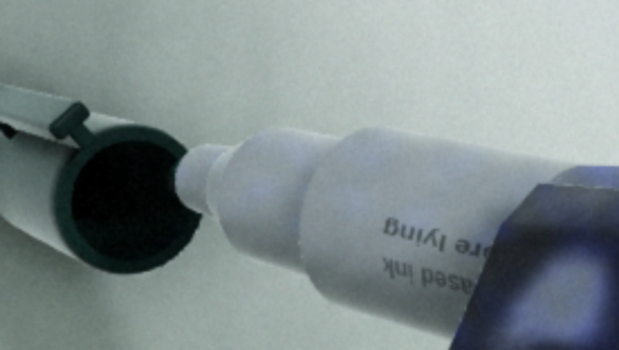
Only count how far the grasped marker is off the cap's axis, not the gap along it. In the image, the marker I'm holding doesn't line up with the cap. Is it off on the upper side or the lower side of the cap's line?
upper

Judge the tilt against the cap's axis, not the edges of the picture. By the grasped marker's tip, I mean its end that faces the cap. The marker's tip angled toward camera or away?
toward

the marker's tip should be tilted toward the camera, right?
no

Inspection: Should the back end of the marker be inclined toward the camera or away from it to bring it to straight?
The back end should be inclined 16° toward the camera.
